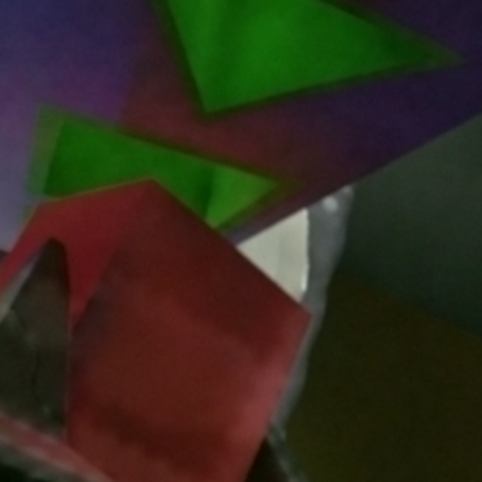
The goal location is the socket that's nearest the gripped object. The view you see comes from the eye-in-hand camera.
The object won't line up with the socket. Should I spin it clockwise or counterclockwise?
Spin it 21.9° counterclockwise.
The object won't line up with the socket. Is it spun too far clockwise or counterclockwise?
It's spun 21.9° too far clockwise.
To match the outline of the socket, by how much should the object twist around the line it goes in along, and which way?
Anticlockwise, 21.9°.
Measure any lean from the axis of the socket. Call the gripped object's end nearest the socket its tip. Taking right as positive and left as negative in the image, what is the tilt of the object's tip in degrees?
15.4°
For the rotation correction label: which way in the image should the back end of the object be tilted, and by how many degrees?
Right, 15.4°
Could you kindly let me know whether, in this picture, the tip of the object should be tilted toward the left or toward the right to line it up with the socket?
The tip should be tilted toward the left.
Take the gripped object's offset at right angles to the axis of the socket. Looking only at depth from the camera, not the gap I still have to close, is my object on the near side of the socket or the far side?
It's on the near side.
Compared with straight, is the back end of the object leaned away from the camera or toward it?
Toward the camera
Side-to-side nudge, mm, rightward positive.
-8.3 mm
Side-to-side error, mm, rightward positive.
8.3 mm
